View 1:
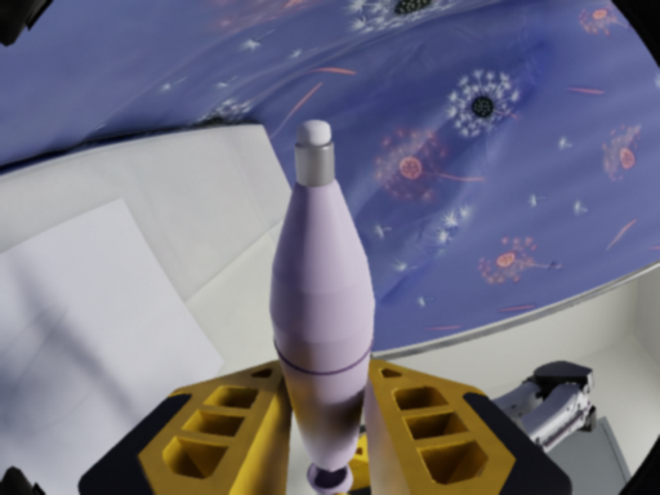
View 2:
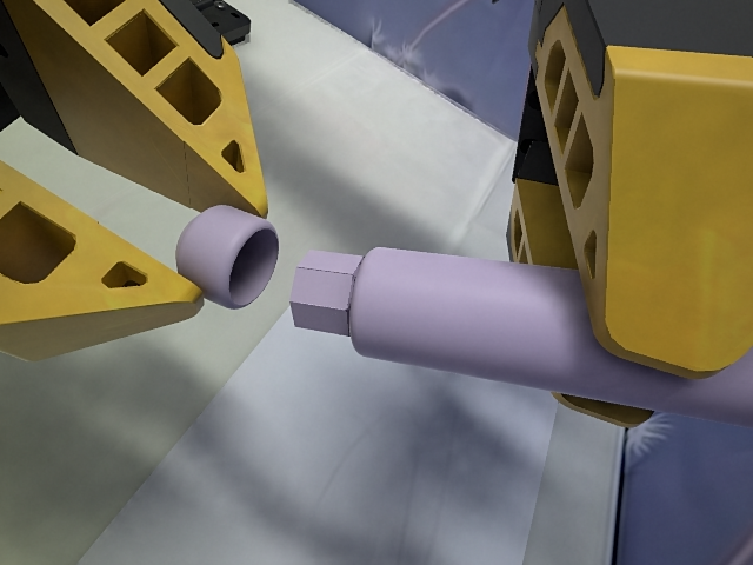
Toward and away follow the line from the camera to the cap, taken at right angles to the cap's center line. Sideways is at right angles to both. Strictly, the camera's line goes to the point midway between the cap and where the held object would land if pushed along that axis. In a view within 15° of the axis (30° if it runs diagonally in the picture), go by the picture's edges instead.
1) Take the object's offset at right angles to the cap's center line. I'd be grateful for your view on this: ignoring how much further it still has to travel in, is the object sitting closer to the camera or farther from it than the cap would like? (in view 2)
closer
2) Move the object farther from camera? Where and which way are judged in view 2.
Yes
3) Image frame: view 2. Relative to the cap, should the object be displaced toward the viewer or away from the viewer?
Away from the viewer
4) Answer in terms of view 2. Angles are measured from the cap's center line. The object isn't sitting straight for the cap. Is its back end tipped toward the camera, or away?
Toward
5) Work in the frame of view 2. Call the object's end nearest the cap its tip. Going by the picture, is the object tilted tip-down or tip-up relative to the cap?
tip-down
